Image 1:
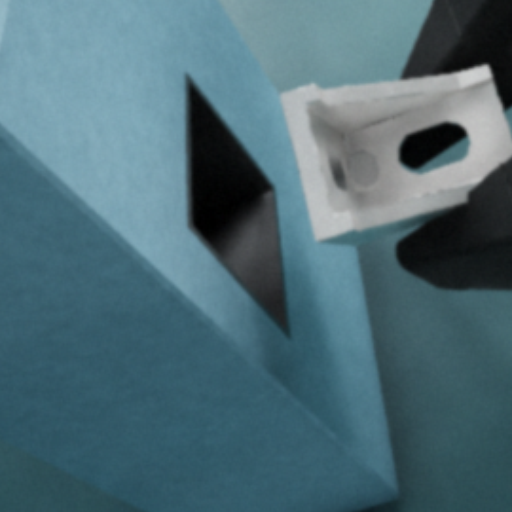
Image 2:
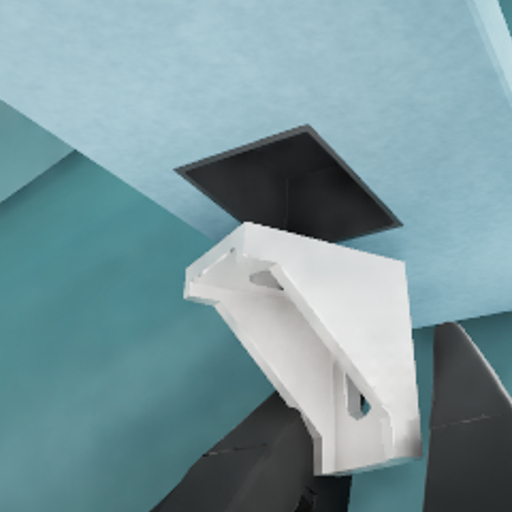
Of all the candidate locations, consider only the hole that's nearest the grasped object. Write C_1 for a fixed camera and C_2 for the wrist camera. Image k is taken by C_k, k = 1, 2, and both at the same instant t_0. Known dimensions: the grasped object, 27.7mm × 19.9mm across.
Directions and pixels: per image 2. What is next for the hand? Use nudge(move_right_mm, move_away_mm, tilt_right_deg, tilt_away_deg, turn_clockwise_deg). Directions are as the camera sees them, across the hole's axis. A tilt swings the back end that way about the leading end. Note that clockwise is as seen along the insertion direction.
nudge(-0.3, 0.5, -2, -1, 27)
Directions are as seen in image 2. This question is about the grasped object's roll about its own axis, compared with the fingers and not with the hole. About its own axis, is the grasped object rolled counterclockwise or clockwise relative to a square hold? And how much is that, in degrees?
25.9° counterclockwise
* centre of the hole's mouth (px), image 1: (238, 205)
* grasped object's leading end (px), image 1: (319, 174)
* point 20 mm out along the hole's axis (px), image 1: (373, 161)
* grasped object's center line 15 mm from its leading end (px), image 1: (421, 141)
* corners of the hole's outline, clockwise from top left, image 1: (189, 77), (272, 188), (286, 329), (192, 229)
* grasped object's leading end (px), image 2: (295, 266)
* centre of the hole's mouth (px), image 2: (295, 200)
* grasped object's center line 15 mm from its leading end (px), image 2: (296, 365)
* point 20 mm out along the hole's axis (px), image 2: (292, 316)
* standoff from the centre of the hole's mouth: 12.1 mm
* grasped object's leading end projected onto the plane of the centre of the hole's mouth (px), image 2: (297, 199)
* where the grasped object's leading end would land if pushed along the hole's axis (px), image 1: (237, 201)
